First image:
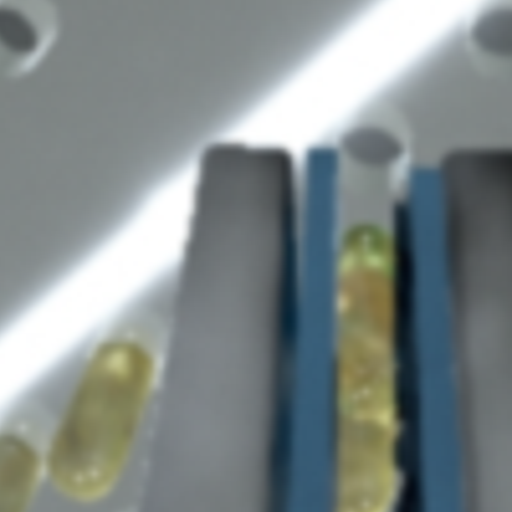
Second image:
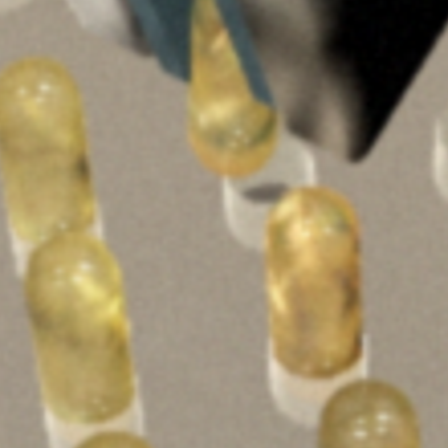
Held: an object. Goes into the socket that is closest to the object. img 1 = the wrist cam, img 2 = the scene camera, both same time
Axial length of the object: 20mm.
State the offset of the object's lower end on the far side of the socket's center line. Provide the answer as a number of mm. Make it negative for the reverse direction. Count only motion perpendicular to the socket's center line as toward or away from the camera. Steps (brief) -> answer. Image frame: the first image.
The first image: leading end at [365, 242], socket at [368, 161]
The second image: leading end at [233, 160], socket at [268, 168]
Let g be the gap along the axis, d the offset away from the first image's camera, and s the offset to the right in the first image
s ≈ 0.8 mm
In the first image it looks 6.2 mm out along the axis: 0.45 g + 0.89 d - 0.01 s = 6.2
In the second image it looks 0.7 mm out along the axis: 0.64 g - 0.56 d - 0.52 s = 0.7
Solving: g = 5.4 mm, d = 4.2 mm
=> +4.2
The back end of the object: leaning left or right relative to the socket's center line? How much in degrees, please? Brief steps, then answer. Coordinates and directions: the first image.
Leading end at [365, 242]
10 mm back along its center line: [365, 315]
If it were straight, that would be at [354, 314]
The difference has a component of 11.2 px right
At about 13.92 px/mm, that's 11.2 / 13.92 = 0.8 mm
Its back end leans asin(0.8 / 10) = 5° that way, so its leading end points left
=> Right, 5 degrees
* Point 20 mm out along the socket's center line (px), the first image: [346, 296]
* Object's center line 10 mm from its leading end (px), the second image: [235, 67]
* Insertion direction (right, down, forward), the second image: [0.05, 0.68, 0.73]
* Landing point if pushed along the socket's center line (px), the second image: [237, 210]
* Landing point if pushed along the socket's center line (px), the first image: [370, 209]
